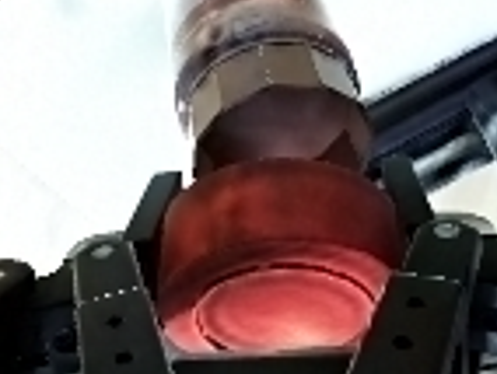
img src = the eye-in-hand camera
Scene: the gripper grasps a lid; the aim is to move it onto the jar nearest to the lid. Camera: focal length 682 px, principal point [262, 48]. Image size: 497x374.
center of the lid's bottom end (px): [281, 236]
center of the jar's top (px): [284, 155]
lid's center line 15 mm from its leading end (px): [283, 295]
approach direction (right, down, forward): [-0.17, -0.57, 0.80]
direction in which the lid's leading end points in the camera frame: [-0.01, -0.63, 0.78]
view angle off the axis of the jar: 46 deg
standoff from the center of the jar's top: 24 mm
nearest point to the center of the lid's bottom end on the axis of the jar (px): [304, 226]
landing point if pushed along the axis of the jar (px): [263, 164]
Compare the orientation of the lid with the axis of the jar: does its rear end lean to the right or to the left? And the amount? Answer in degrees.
left, 10 deg
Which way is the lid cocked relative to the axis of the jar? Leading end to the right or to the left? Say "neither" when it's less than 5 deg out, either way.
right
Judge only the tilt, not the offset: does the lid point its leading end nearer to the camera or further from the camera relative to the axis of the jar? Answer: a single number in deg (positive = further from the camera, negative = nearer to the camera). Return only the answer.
-1
